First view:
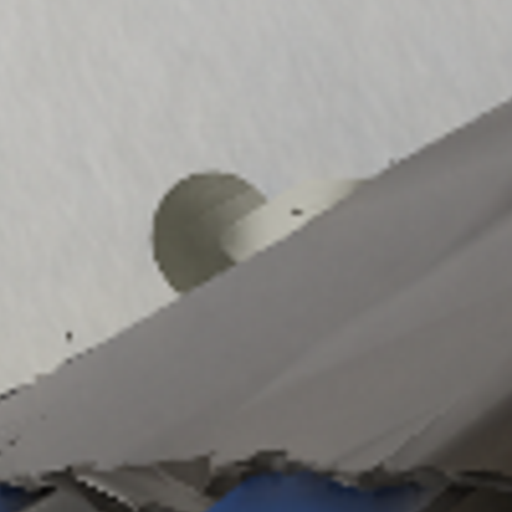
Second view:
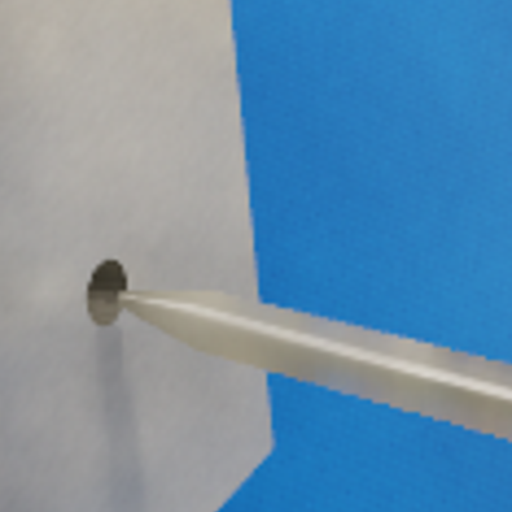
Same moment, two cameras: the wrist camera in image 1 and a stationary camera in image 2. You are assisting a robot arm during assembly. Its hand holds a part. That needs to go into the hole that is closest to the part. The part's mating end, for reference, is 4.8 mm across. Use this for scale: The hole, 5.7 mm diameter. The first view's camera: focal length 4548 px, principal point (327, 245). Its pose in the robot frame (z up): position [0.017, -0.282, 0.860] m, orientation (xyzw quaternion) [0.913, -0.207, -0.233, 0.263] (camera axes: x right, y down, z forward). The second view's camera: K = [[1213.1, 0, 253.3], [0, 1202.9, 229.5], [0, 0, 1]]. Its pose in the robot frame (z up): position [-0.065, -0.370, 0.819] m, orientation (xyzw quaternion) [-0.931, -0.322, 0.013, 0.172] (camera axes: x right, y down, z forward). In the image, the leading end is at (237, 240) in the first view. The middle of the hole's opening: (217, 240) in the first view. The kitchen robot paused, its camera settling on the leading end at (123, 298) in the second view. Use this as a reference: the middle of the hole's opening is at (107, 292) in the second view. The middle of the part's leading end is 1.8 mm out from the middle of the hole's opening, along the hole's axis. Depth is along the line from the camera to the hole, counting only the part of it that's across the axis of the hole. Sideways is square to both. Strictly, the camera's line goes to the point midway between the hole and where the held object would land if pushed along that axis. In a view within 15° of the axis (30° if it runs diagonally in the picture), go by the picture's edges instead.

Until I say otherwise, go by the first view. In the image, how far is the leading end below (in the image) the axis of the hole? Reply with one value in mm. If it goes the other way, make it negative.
+0.4
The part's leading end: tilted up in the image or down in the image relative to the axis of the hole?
up
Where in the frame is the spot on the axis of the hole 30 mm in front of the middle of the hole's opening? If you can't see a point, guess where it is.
(501, 87)
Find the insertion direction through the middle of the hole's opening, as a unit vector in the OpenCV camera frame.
[-0.35, 0.17, 0.92]
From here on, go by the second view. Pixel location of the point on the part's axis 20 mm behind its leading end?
(324, 353)
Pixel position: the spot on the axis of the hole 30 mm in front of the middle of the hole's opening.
(458, 343)
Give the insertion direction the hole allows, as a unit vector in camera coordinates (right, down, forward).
[-0.88, -0.10, 0.47]
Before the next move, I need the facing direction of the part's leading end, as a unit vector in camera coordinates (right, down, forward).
[-0.78, -0.16, 0.61]
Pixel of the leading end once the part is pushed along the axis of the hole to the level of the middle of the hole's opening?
(104, 296)
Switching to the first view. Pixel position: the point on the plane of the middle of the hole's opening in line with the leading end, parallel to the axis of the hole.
(222, 248)
